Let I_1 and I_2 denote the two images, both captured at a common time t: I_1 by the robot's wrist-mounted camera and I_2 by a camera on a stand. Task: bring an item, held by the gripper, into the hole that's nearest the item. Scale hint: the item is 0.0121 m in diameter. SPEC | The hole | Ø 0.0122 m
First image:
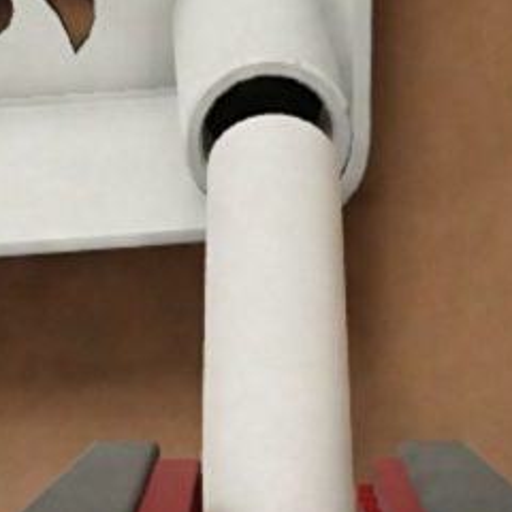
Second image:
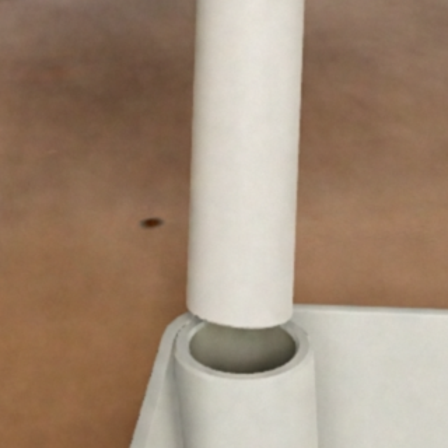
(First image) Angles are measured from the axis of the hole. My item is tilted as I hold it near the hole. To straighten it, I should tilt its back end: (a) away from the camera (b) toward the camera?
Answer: b
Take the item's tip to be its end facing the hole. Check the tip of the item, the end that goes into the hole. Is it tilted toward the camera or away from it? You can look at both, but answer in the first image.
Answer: Toward the camera
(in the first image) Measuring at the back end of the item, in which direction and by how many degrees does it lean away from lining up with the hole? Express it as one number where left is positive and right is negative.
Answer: +6°
